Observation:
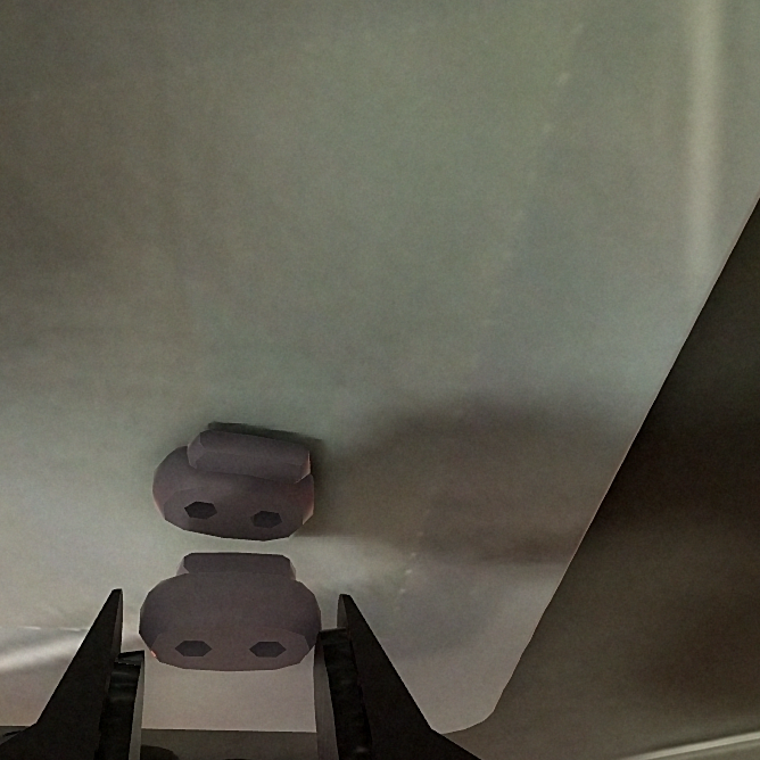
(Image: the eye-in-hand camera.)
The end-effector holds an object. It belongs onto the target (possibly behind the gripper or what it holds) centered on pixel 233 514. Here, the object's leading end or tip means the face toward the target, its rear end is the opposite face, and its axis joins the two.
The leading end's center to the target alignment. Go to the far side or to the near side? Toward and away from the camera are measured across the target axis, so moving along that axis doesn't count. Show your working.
Leading end at [230, 596], target at [233, 514]
Gap along the axis ≈ 13.4 mm
Pushed straight on, it lands at [232, 506]
Its miss has a component of 8.2 px to the near side
Scale that way ≈ 4.1 px/mm
Offset = 8.2 / 4.1 = 2.0 mm
Answer: far side

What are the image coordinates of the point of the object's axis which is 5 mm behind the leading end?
[230, 632]

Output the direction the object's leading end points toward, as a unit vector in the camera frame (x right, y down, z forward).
[-0.01, -0.76, 0.65]

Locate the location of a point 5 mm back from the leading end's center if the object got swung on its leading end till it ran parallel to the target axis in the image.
[230, 632]

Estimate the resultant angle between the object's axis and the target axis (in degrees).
1
